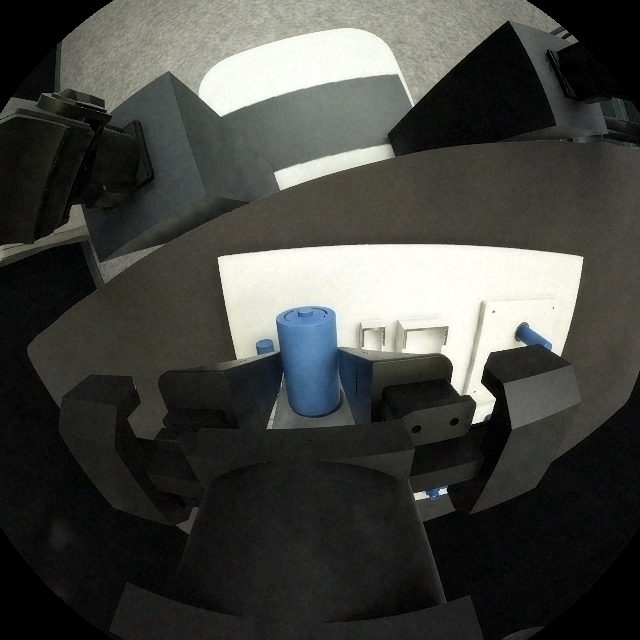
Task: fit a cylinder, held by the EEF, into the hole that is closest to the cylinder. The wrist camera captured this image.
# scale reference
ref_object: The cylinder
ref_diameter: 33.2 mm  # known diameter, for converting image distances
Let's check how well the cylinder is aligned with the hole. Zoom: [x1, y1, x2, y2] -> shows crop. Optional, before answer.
[260, 300, 420, 460]
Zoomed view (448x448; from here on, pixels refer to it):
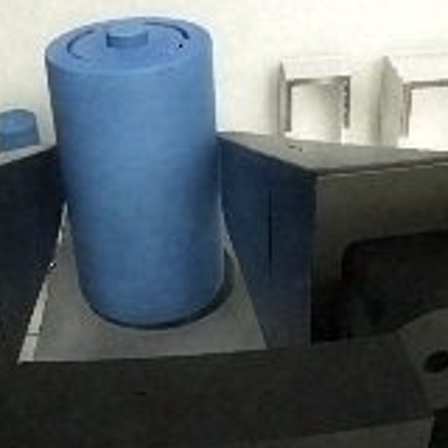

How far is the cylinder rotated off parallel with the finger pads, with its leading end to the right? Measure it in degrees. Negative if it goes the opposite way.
0

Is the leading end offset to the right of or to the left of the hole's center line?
left

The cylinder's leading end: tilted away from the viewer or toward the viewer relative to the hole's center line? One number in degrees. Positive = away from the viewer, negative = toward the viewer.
-3

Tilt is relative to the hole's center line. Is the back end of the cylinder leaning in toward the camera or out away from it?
away

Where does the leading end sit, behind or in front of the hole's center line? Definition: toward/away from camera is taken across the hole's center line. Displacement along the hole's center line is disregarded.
in front

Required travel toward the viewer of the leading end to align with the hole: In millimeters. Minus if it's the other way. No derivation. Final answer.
-3.4

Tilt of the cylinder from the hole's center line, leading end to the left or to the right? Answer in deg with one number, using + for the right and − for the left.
-1

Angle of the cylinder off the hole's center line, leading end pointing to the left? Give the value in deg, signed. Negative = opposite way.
1

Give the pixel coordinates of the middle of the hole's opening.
[158, 276]

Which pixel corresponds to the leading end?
[152, 280]

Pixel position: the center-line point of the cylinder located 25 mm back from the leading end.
[142, 187]

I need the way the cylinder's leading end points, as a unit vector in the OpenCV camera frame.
[0.07, 0.94, 0.34]

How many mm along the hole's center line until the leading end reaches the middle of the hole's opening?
1.9 mm

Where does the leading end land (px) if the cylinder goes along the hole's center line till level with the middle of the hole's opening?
[152, 286]

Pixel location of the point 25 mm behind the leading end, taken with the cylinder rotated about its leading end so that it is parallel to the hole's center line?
[139, 190]
